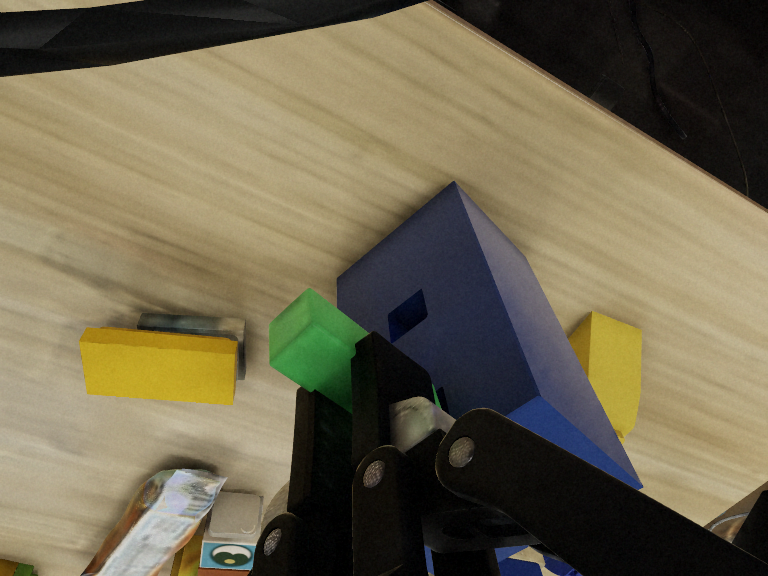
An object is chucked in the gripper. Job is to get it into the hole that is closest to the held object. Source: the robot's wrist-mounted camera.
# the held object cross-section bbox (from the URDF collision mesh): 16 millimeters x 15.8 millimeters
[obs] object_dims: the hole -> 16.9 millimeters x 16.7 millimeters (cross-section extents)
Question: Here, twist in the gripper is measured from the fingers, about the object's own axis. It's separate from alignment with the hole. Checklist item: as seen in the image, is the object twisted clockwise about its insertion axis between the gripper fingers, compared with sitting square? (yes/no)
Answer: No

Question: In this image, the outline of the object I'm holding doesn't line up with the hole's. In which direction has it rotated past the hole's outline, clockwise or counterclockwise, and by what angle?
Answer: Counterclockwise, 5°.
